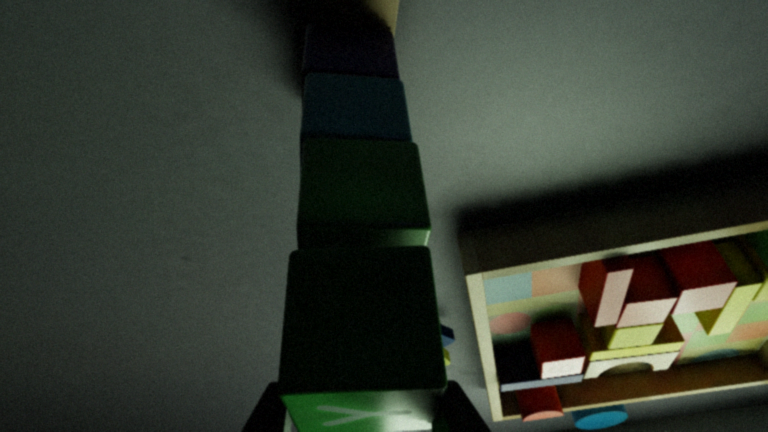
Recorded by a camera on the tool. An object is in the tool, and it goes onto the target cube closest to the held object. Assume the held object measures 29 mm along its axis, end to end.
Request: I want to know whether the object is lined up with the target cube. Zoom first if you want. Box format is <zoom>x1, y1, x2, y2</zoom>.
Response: <zoom>230, 122, 540, 432</zoom>
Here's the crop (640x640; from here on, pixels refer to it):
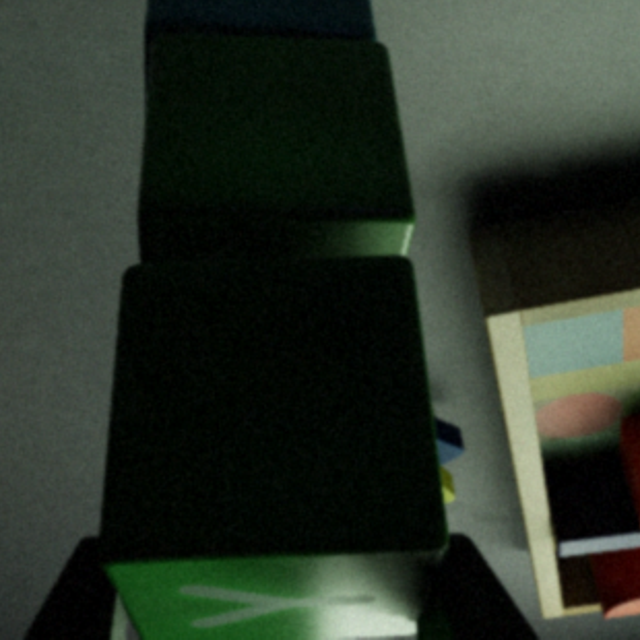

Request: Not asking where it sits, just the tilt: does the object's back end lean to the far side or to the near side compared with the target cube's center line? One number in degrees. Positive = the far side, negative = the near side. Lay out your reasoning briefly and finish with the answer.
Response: Leading end at (272, 328)
20 mm back along its center line: (276, 506)
If it were straight, that would be at (278, 500)
The difference has a component of 6.9 px to the far side
At about 4.49 px/mm, that's 6.9 / 4.49 = 1.5 mm
Its back end leans asin(1.5 / 20) = 4° that way, so its leading end points to the near side
=> 4

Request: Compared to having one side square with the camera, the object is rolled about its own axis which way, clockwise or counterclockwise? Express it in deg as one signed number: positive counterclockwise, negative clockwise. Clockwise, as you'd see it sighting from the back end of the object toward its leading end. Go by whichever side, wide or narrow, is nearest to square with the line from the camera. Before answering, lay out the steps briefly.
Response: Across its leading end, its midline runs from (140, 334) to (403, 323)
Square to the camera, that would run from (139, 332) to (403, 325)
So it's rolled about 1° counterclockwise
=> 1

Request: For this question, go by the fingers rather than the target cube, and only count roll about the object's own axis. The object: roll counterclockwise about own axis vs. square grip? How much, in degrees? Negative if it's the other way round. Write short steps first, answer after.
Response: Across its leading end, its midline runs from (140, 334) to (403, 323)
Square in the fingers, that would run from (139, 328) to (402, 329)
So it's rolled about 5° counterclockwise
=> 5

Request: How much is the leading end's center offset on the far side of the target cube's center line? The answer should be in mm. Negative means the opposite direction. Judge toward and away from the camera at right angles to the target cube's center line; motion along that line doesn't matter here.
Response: 0.3

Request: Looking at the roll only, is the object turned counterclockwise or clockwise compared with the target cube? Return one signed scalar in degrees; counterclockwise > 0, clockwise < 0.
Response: 5

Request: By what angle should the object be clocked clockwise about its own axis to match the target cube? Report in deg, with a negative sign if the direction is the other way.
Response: 5
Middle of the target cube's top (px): (271, 298)
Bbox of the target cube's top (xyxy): [134, 211, 421, 368]
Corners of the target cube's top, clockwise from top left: (134, 211), (421, 216), (381, 368), (144, 368)
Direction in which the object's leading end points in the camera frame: [-0.05, -0.79, 0.61]
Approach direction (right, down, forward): [-0.06, -0.74, 0.67]
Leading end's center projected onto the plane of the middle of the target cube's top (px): (271, 300)
